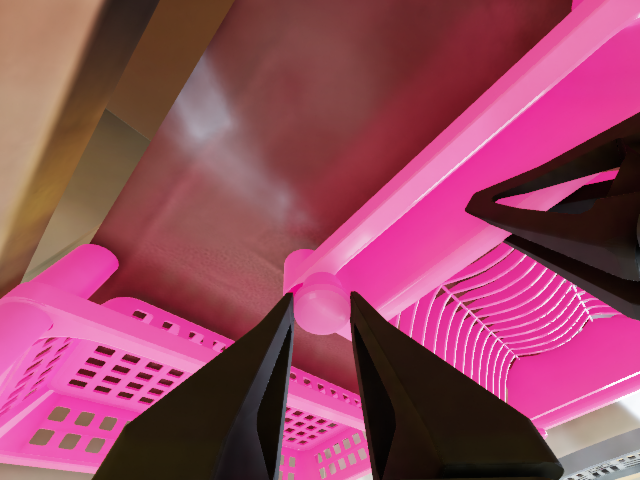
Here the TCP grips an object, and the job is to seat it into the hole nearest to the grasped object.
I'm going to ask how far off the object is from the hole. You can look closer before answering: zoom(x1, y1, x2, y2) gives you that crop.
zoom(260, 220, 390, 350)
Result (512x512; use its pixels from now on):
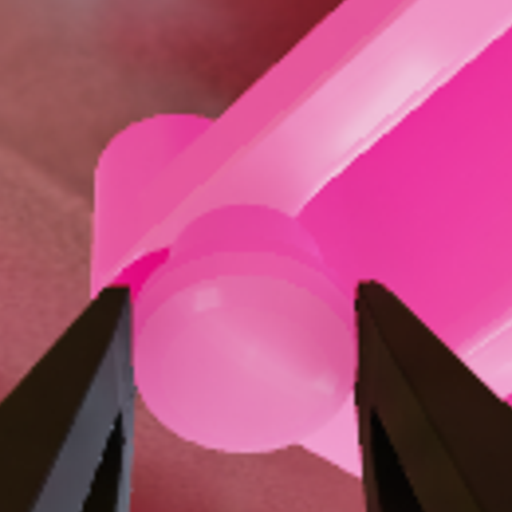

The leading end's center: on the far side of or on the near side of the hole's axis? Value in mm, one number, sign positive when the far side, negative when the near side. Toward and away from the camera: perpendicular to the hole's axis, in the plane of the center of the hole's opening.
-10

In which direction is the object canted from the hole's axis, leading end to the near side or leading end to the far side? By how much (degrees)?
9° to the far side

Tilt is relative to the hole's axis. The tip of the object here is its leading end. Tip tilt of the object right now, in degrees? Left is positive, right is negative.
-6°

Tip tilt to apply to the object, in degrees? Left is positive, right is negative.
+6°

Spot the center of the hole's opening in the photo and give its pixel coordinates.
(184, 304)

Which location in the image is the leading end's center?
(244, 271)

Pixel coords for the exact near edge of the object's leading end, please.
(238, 204)

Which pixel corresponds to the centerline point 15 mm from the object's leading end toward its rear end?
(244, 341)

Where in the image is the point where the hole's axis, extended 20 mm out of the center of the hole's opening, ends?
(194, 413)

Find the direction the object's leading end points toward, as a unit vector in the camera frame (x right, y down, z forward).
[0.01, -0.39, 0.92]

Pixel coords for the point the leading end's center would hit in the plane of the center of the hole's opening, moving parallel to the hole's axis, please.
(240, 245)

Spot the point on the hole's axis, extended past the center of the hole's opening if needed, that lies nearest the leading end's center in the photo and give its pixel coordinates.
(187, 332)
